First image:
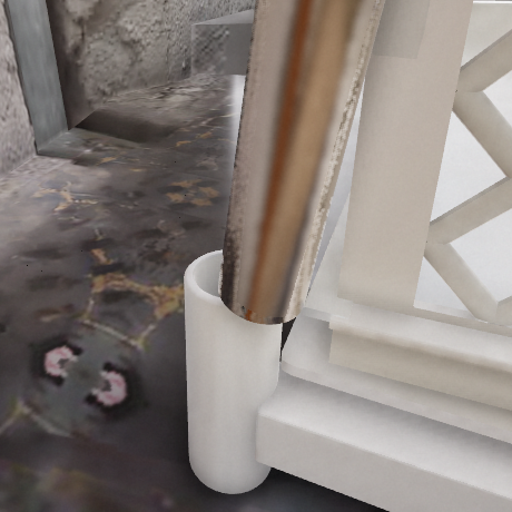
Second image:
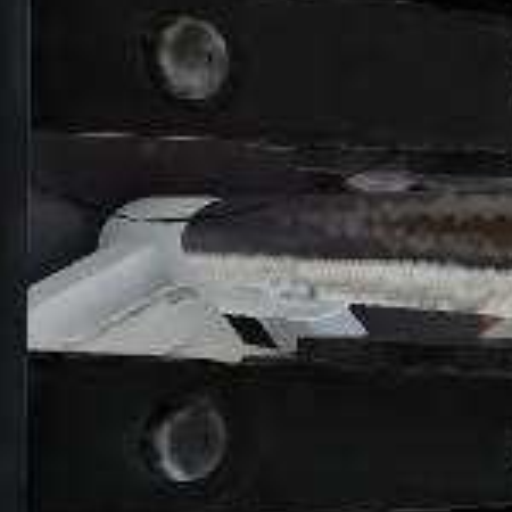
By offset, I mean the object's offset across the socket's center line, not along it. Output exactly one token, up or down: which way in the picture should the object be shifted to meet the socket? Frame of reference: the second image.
down
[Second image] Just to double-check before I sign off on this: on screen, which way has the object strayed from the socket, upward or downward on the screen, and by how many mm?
Upward, 2 mm
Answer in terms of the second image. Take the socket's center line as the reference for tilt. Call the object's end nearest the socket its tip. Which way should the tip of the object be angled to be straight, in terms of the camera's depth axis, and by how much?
Toward the camera, 10°
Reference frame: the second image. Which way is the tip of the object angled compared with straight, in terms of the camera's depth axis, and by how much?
Away from the camera, 10°
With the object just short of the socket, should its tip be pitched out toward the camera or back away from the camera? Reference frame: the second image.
Out toward the camera
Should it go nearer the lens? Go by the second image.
No
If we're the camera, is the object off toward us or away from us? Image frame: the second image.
toward us
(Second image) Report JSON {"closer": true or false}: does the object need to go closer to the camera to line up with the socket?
{"closer": false}
